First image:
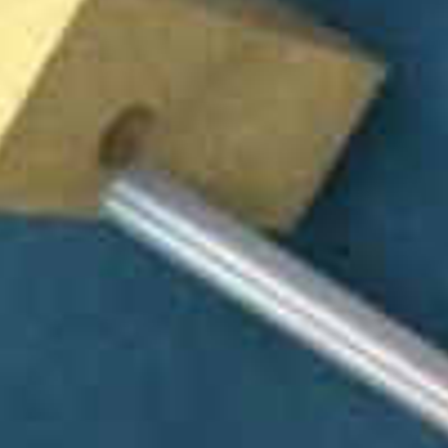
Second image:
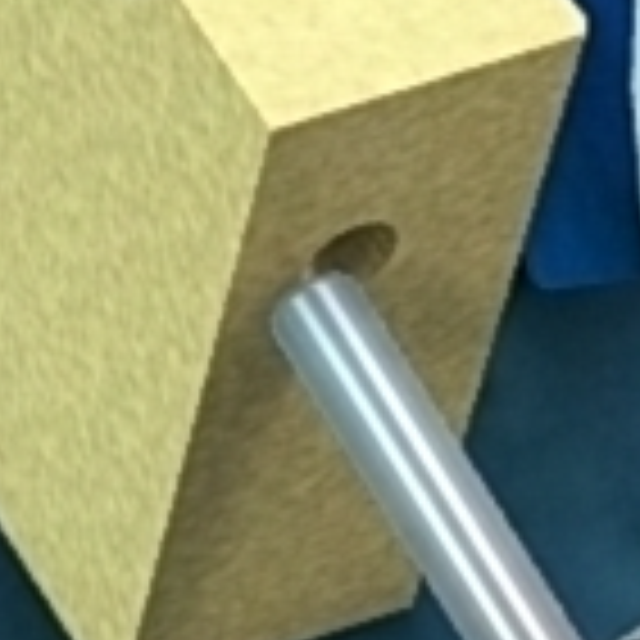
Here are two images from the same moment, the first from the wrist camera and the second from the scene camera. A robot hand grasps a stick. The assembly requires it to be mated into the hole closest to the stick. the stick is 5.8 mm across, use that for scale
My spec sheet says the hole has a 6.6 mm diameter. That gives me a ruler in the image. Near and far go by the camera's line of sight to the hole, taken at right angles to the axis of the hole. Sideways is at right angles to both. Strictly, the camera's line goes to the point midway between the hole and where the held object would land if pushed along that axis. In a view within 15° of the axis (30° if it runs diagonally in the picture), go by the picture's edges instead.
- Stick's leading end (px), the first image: (118, 184)
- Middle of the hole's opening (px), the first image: (125, 135)
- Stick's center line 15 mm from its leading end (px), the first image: (260, 275)
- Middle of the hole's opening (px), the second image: (349, 260)
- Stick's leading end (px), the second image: (308, 297)
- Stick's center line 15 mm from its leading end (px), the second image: (427, 488)
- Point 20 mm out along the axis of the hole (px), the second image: (513, 502)
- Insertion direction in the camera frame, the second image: [-0.44, -0.72, 0.54]
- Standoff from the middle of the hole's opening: 2.0 mm
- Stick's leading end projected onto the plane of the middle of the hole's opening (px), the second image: (293, 274)
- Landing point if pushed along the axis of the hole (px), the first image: (100, 173)

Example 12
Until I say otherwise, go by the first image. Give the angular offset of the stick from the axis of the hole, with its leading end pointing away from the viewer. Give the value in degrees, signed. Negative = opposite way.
-3

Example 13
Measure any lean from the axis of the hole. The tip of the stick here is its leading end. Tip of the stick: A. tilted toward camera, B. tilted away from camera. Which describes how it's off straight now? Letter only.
A

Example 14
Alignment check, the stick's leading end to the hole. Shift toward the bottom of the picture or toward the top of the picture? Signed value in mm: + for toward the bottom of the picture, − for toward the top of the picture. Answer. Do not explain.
-4.0

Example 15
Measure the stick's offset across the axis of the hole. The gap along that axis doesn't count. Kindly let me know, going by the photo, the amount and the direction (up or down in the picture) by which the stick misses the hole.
Down, 4.0 mm

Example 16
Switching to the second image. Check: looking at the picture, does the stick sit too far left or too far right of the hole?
Too far left

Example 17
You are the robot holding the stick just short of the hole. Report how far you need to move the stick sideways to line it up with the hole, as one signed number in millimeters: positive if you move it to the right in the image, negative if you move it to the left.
+3.2 mm
